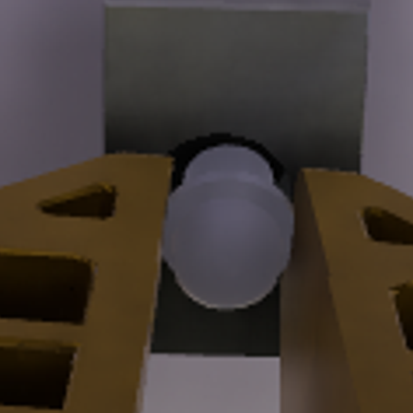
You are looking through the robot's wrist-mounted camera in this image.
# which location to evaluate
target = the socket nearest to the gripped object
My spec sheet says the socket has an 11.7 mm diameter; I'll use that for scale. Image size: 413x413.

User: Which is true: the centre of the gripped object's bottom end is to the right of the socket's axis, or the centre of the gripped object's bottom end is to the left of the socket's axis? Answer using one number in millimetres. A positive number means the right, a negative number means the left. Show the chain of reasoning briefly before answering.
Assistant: Leading end at [228, 182], socket at [220, 197]
Gap along the axis ≈ 0.6 mm
Pushed straight in, it lands at [228, 179]
Its miss has a component of 8.3 px to the right
Scale that way ≈ 12.17 px/mm
Offset = 8.3 / 12.17 = 0.7 mm
Answer: 0.7
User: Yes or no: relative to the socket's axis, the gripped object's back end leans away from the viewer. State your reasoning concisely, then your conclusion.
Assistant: Leading end at [228, 182]
10 mm back along its center line: [227, 258]
If it were straight, that would be at [228, 247]
The difference has a component of 11.8 px away from the viewer
At about 11.21 px/mm, that's 11.8 / 11.21 = 1.1 mm
Its back end leans asin(1.1 / 10) = 6° that way, so its leading end points toward the viewer
Answer: yes
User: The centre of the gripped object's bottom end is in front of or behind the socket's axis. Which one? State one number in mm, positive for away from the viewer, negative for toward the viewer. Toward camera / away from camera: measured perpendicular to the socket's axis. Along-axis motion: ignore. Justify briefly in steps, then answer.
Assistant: Leading end at [228, 182], socket at [220, 197]
Gap along the axis ≈ 0.6 mm
Pushed straight in, it lands at [228, 179]
Its miss has a component of 18.1 px toward the viewer
Scale that way ≈ 10.68 px/mm
Offset = 18.1 / 10.68 = 1.7 mm
Answer: -1.7
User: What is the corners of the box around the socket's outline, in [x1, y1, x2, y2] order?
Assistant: [149, 134, 291, 258]
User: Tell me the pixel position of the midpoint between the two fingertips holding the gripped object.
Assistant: [229, 214]
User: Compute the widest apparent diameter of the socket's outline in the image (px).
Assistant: 143 px
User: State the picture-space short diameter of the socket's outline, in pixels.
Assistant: 124 px
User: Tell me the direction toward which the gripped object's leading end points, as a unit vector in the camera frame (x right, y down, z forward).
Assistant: [-0.01, -0.45, 0.89]
